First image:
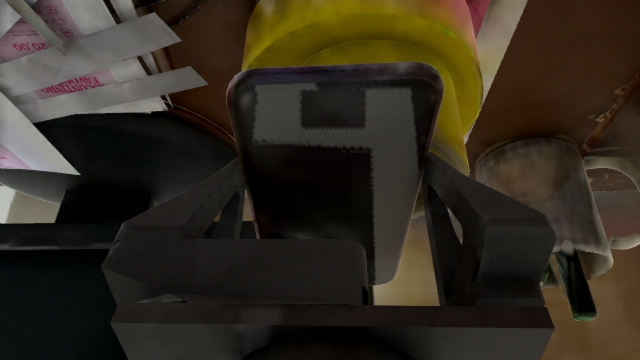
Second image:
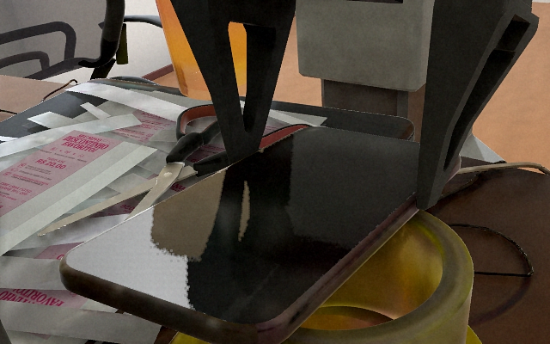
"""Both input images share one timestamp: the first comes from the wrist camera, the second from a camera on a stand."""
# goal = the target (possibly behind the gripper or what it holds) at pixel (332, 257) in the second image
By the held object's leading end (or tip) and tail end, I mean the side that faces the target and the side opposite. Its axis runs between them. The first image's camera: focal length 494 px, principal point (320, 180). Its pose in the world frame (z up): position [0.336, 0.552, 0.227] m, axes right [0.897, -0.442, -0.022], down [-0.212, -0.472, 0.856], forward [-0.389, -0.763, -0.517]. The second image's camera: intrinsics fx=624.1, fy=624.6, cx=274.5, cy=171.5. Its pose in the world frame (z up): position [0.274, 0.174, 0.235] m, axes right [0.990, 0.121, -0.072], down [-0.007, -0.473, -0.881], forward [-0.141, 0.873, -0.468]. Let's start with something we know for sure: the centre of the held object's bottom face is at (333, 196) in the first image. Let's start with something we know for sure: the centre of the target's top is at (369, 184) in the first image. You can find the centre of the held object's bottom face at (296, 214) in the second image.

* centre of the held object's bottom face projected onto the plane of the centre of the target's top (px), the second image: (297, 237)
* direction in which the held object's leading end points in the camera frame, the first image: [0.02, -0.78, 0.62]
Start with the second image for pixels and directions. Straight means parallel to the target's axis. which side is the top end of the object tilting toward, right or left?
right
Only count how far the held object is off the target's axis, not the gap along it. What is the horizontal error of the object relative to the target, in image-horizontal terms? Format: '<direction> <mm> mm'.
left 12.3 mm
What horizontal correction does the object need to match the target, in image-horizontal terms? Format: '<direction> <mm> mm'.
right 12.3 mm
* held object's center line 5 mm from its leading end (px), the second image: (296, 202)
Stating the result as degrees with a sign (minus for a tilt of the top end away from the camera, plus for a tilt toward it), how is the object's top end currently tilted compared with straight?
-6°
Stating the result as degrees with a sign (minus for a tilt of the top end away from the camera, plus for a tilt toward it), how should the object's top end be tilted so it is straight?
+6°
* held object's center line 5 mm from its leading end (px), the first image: (333, 205)
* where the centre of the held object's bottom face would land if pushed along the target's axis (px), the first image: (333, 178)
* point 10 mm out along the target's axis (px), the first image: (369, 202)
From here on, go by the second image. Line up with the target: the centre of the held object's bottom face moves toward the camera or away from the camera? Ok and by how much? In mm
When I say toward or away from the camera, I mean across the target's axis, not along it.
toward, 13.5 mm
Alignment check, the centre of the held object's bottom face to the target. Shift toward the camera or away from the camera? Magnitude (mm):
toward, 13.5 mm
